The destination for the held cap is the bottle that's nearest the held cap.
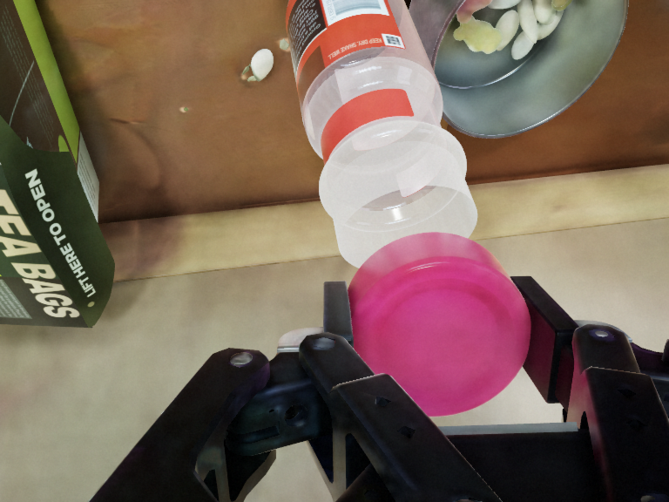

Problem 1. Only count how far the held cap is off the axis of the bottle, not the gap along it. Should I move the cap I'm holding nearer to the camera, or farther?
I should move it nearer.

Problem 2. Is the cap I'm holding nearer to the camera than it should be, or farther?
It's farther than it should be.

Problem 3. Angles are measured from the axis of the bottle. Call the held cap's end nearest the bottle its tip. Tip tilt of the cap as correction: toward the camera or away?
As correction, the tip should be tilted 34° toward the camera.
